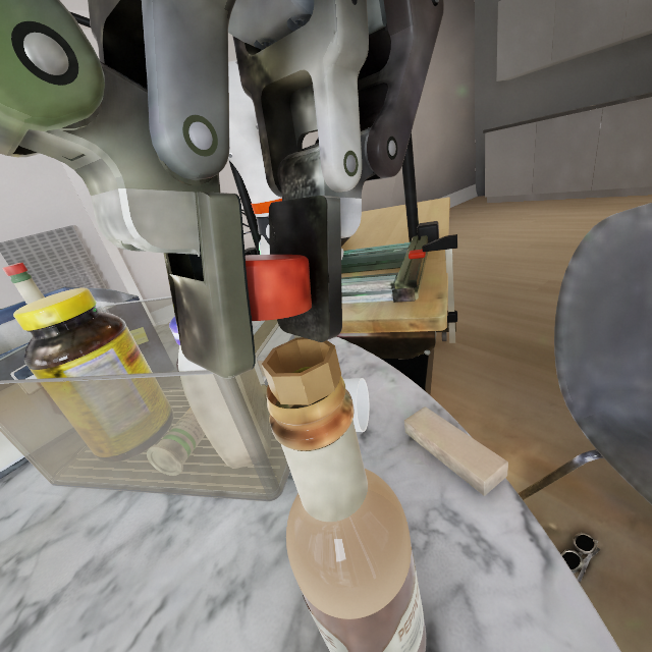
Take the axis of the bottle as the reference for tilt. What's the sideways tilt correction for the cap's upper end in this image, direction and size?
Left, 13°

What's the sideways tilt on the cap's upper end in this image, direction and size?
Right, 13°

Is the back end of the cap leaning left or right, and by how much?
Right, 13°

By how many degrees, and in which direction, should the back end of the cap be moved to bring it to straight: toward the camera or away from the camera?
9°, toward the camera

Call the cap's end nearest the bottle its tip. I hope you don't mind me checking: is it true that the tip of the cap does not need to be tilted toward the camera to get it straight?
Yes

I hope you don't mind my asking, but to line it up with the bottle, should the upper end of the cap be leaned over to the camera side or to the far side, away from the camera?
Camera side

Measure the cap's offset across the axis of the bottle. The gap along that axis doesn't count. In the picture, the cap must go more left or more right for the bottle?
More right

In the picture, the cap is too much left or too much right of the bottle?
Too much left
